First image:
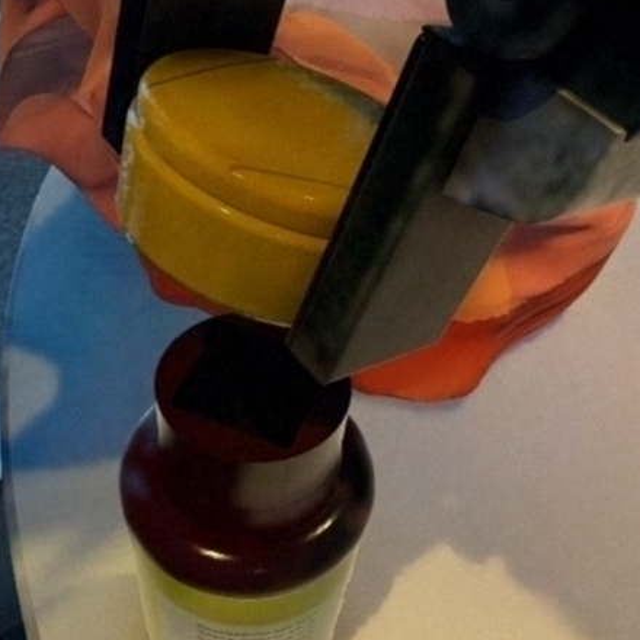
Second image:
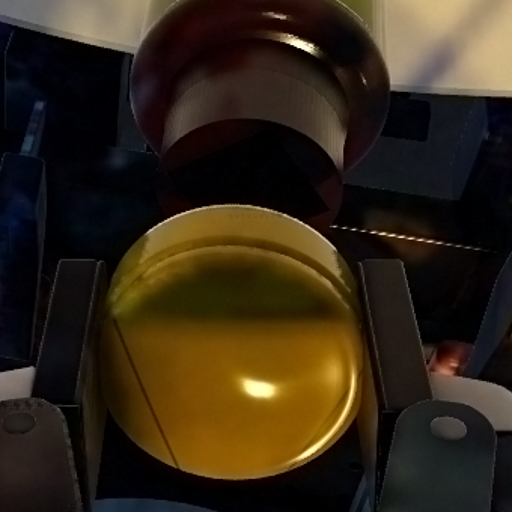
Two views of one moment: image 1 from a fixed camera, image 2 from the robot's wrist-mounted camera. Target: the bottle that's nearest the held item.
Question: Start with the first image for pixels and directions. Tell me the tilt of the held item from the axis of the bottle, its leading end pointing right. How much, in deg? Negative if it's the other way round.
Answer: -14.5

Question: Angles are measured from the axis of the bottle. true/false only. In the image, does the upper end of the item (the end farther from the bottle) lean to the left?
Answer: false

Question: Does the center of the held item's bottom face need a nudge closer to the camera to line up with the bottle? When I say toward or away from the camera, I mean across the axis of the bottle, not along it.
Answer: yes

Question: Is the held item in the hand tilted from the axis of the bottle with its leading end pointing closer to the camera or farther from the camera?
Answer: closer

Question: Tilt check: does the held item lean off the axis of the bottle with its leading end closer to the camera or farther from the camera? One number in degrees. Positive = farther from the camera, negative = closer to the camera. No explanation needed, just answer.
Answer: -6.8
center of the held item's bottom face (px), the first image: (264, 229)
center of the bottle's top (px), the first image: (254, 380)
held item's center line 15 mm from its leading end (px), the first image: (301, 127)
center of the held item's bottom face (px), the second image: (232, 317)
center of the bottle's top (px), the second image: (247, 191)
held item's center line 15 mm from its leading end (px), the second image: (230, 372)
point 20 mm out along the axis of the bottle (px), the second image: (239, 272)
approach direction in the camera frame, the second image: [0.15, -0.68, 0.72]
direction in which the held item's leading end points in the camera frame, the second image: [0.10, -0.46, 0.88]
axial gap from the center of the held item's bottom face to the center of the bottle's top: 0.031 m
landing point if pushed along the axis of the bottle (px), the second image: (245, 188)
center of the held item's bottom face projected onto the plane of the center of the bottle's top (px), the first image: (255, 377)
